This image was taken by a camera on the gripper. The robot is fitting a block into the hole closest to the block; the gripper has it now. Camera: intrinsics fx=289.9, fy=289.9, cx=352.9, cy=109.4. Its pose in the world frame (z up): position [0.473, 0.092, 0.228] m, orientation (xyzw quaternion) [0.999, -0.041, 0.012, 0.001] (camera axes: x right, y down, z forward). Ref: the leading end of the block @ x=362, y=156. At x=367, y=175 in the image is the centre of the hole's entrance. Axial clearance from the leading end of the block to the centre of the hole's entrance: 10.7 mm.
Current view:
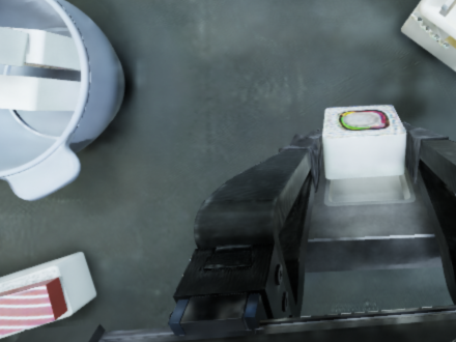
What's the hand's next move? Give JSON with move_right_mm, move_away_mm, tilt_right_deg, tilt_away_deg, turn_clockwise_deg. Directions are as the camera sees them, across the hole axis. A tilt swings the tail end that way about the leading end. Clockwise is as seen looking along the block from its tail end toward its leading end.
{"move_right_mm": 2.6, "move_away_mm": -1.6, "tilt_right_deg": 0, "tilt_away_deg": -1, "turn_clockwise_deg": 2}

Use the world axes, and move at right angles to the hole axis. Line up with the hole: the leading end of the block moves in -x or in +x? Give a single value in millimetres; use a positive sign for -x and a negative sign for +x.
-2

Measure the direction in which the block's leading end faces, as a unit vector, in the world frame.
[-0.04, -0.92, -0.39]

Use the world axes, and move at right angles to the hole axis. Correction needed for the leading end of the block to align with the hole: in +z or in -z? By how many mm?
+z, 2 mm

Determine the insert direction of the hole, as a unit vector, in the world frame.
[-0.04, -0.91, -0.41]

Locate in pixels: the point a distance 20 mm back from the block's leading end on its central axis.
x=361, y=122

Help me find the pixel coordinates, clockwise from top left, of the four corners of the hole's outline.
x=331, y=156, x=398, y=153, x=412, y=199, x=328, y=202

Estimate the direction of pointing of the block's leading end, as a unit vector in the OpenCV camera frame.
[0.02, 0.92, 0.39]

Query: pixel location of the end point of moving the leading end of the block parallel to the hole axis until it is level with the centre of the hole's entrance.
x=362, y=173

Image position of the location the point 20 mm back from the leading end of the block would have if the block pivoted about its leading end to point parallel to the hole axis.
x=361, y=122
